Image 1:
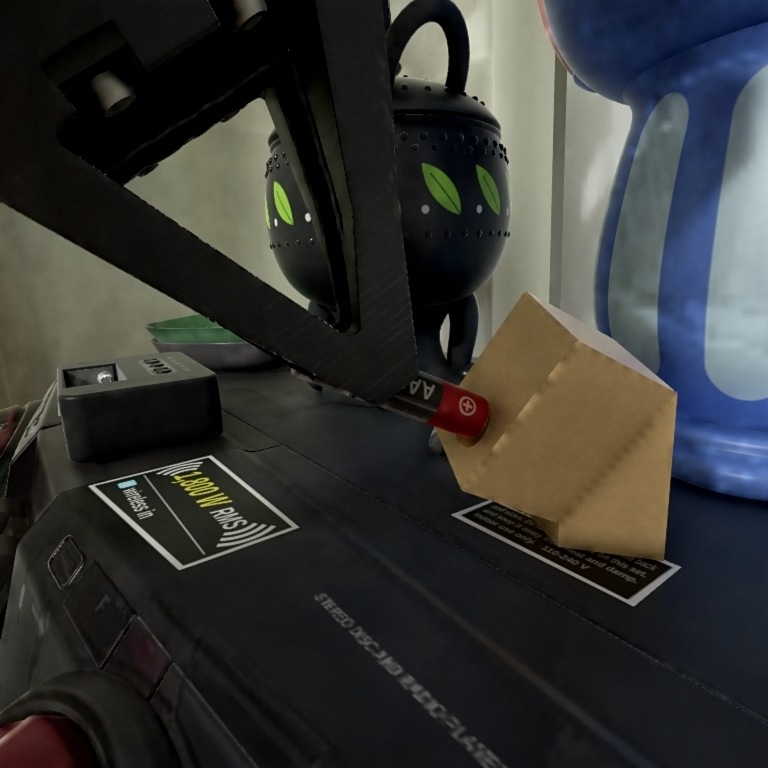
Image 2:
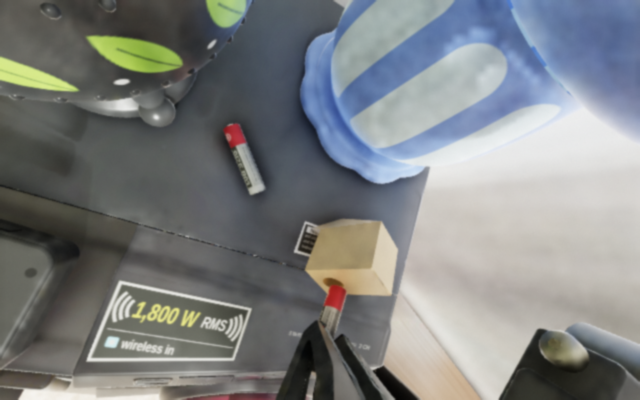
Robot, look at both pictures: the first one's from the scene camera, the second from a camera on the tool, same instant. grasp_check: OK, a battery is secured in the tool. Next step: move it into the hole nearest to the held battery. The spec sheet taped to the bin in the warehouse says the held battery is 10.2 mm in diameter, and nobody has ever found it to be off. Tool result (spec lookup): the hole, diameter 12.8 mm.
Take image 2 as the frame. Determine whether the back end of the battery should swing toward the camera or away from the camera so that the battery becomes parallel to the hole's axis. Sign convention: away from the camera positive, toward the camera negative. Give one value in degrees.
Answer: -1
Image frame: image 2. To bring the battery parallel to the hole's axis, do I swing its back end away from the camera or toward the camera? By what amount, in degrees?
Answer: toward, 1°
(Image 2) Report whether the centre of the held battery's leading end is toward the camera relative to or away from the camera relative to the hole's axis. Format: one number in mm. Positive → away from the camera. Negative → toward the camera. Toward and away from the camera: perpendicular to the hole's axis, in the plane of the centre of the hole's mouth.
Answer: 0.5
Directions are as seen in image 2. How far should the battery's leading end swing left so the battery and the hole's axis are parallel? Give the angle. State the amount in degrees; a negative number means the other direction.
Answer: 1
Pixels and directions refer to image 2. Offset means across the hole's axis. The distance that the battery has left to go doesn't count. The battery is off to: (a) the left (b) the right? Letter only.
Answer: b
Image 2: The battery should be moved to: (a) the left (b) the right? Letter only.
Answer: a
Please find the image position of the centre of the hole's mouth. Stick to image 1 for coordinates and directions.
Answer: (472, 422)
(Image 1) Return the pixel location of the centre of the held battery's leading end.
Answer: (480, 419)
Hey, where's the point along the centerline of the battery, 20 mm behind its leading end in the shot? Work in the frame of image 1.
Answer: (405, 390)
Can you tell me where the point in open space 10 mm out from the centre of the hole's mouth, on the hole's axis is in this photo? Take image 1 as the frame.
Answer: (437, 408)
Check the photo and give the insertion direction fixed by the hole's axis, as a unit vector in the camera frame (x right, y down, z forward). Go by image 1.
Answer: [0.85, 0.35, 0.39]
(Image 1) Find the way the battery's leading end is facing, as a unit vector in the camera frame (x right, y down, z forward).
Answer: [0.87, 0.33, 0.37]
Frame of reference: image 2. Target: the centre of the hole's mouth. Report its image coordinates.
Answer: (333, 283)
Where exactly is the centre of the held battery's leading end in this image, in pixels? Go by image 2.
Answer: (339, 287)
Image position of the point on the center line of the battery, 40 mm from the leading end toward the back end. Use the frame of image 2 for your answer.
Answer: (315, 363)
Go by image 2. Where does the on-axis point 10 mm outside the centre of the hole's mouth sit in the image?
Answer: (328, 300)
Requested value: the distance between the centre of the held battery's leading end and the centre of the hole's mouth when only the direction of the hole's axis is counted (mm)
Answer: 0.6 mm
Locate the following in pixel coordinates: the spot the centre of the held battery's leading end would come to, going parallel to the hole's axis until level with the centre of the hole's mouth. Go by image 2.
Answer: (339, 286)
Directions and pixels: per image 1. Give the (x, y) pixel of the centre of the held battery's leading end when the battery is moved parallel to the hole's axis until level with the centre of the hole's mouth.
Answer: (482, 420)
